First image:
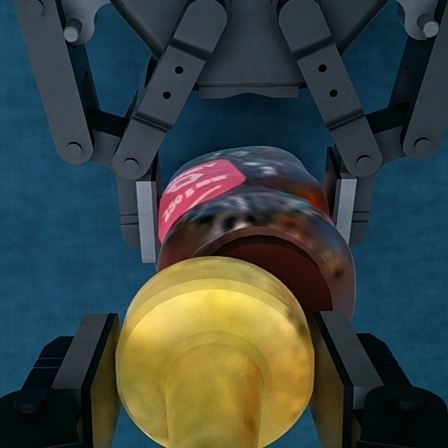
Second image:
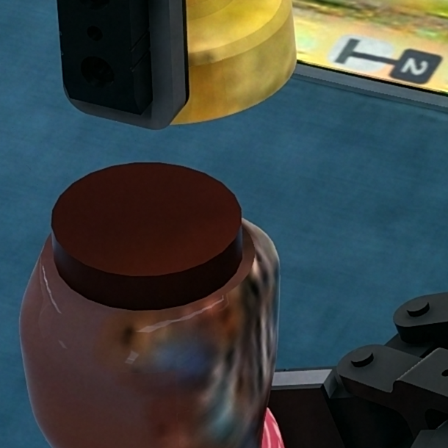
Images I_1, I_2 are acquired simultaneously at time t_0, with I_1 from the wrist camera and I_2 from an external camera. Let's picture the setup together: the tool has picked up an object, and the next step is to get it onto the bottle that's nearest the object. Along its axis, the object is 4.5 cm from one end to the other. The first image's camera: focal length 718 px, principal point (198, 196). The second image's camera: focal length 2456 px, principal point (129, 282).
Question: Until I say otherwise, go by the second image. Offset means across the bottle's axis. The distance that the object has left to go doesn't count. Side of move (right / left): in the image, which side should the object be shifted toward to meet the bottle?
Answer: Left

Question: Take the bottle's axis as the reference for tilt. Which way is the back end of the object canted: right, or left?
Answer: It's canted left.

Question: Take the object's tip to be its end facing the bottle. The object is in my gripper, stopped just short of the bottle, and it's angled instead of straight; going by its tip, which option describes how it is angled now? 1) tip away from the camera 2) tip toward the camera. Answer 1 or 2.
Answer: 2

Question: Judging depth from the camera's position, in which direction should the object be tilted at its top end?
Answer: Toward the camera's position

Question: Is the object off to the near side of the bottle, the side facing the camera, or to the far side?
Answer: far
